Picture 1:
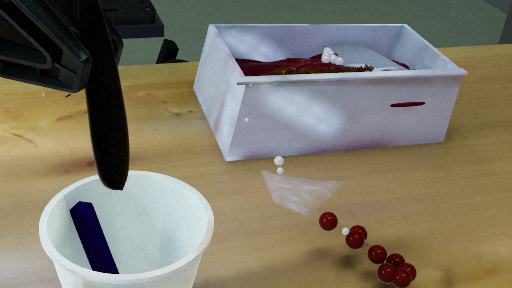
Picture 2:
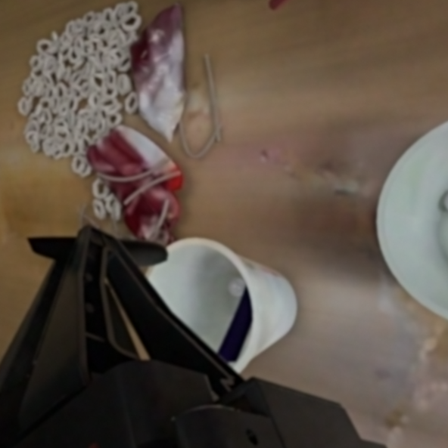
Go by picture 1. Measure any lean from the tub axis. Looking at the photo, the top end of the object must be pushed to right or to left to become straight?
right
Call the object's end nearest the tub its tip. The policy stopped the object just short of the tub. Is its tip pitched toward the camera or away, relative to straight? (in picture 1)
Its tip is pitched away from the camera.
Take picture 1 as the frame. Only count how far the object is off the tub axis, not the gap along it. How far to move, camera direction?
28.8 mm away from the camera.
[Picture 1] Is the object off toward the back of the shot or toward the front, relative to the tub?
Toward the front
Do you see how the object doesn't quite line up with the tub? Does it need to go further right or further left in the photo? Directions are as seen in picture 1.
It needs to go further right.
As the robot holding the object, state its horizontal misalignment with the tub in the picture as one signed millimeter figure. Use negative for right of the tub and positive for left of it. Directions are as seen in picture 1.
+4.4 mm
